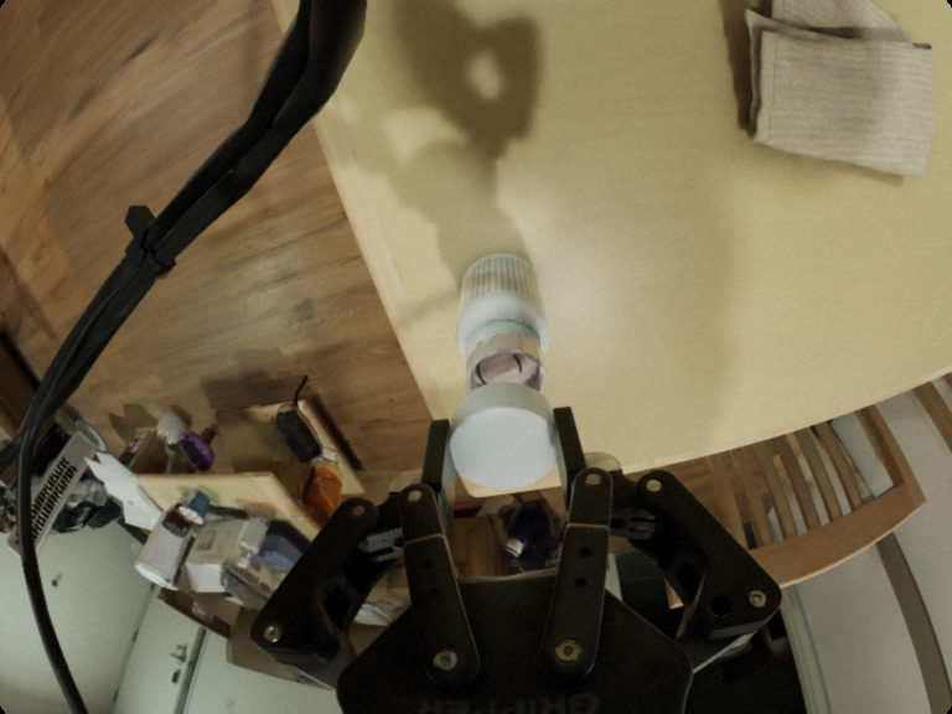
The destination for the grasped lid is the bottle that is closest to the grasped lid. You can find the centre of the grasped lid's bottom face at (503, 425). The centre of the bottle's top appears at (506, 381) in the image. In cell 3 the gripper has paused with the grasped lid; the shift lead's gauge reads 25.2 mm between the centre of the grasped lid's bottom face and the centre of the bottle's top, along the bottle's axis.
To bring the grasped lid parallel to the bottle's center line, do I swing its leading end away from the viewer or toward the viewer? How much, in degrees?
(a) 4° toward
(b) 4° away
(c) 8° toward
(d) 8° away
c
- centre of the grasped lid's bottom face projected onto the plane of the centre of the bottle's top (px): (502, 386)

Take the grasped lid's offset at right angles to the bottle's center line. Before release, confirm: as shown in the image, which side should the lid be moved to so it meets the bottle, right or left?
Right
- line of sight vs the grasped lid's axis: 38°

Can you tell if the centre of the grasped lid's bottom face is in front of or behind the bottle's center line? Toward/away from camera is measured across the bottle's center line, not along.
behind

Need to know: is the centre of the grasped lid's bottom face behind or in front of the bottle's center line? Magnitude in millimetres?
3.1 mm behind
